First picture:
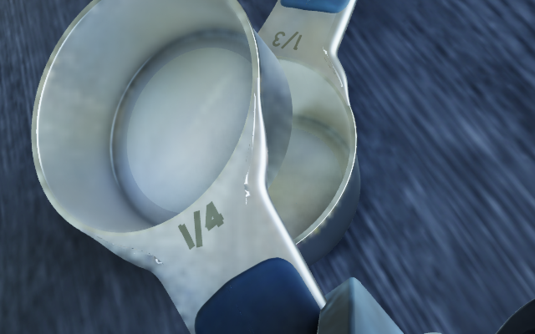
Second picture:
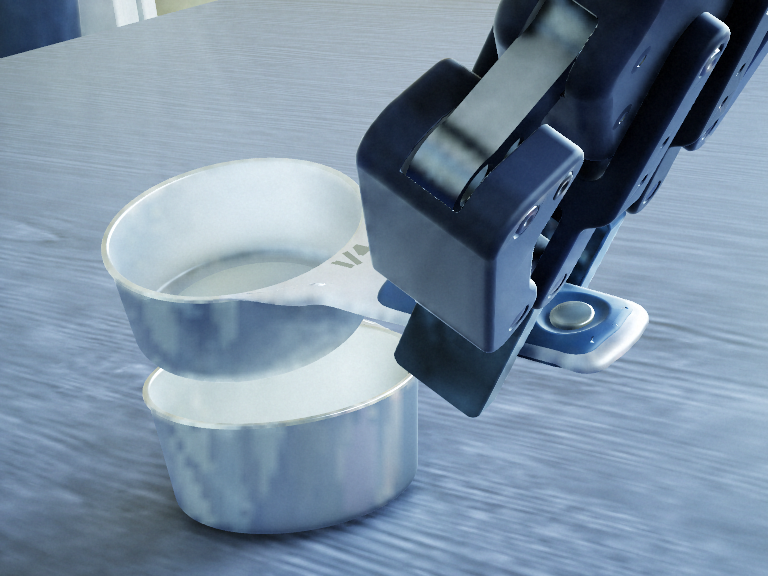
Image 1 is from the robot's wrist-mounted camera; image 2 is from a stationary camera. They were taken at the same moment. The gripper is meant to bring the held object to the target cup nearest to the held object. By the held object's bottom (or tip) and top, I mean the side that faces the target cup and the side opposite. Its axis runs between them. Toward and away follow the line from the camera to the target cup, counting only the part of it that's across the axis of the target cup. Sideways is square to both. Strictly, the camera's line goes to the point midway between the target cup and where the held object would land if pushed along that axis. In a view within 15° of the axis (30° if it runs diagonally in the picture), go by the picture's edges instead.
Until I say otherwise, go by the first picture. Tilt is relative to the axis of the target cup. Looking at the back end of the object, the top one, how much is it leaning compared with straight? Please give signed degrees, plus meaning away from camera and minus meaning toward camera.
-6.1°

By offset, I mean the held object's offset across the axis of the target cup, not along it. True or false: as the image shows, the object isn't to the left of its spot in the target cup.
False

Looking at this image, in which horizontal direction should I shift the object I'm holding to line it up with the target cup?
To the right.

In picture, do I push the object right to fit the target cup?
Yes

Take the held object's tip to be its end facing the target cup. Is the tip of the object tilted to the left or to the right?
The tip is tilted to the right.
